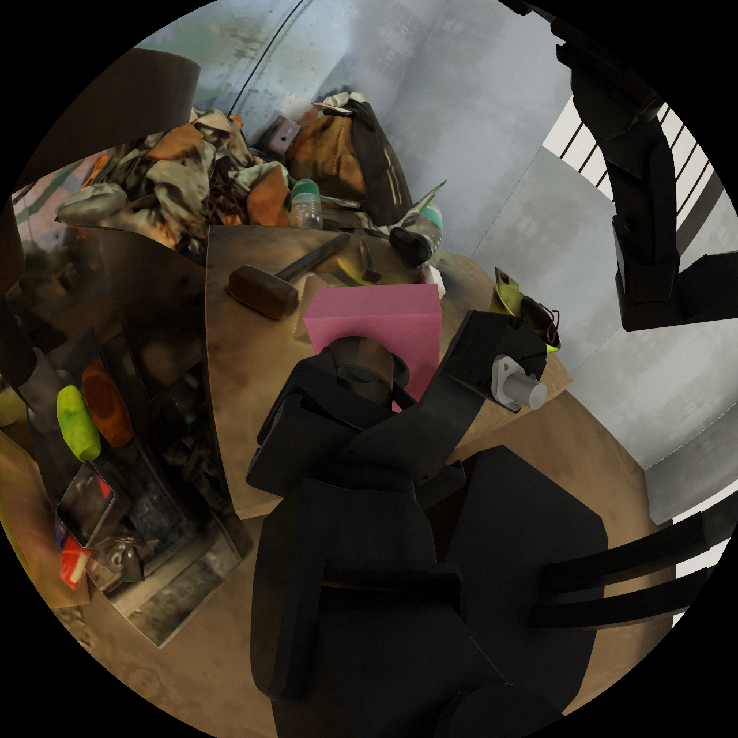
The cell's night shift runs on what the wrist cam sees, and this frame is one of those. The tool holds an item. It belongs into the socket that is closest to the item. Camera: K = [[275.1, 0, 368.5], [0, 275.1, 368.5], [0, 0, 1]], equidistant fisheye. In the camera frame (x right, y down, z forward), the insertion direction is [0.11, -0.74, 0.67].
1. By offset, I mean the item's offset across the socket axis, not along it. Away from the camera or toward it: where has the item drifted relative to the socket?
Toward it

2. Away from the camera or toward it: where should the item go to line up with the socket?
Away from it

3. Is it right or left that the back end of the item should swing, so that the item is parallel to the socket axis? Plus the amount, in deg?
1° left

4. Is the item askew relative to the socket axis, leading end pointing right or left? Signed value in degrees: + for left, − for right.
1
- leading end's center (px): [358, 362]
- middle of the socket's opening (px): [372, 375]
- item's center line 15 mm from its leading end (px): [355, 376]
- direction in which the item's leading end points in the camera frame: [0.10, -0.74, 0.66]
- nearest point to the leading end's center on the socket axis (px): [371, 377]
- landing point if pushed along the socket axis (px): [358, 359]
